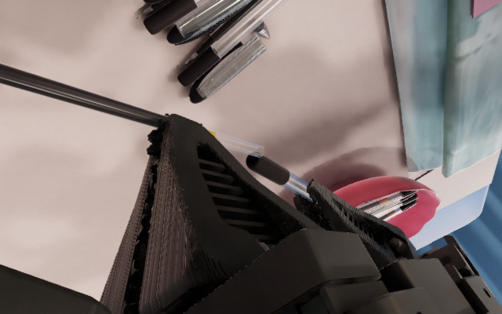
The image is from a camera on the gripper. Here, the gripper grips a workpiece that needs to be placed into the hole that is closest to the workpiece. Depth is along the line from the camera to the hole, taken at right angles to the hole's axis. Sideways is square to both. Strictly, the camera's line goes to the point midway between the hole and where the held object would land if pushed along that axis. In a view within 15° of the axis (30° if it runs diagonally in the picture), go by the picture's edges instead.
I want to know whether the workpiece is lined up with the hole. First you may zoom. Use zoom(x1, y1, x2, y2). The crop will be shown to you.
zoom(200, 100, 300, 200)
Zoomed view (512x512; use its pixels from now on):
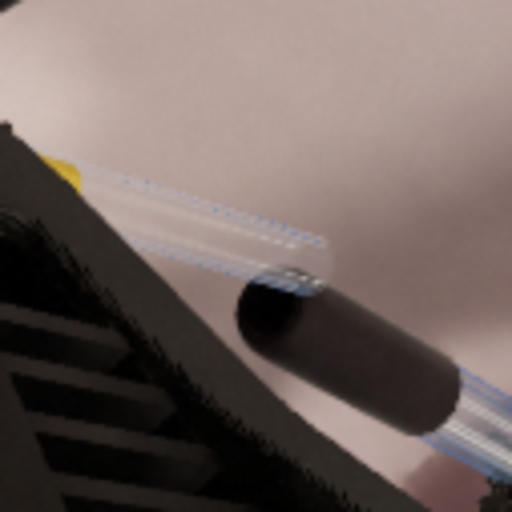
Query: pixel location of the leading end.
[311, 266]
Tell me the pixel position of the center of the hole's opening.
[269, 306]
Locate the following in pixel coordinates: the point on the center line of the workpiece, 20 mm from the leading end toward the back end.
[158, 220]
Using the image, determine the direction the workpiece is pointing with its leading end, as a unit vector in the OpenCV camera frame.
[0.66, 0.18, 0.73]
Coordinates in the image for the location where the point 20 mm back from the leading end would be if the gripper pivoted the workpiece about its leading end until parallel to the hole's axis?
[171, 178]
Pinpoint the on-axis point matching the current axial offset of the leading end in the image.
[253, 297]
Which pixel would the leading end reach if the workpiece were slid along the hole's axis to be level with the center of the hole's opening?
[327, 275]
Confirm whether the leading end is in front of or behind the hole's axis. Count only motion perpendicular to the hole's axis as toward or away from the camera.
in front
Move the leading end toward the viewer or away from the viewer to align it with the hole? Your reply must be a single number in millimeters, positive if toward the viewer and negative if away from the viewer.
-4.3
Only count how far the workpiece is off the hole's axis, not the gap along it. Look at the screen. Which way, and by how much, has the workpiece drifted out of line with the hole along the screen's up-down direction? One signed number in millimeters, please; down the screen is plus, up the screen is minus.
-5.2 mm
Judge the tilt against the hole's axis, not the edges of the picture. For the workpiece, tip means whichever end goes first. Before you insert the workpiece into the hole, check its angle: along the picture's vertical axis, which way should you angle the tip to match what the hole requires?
Down
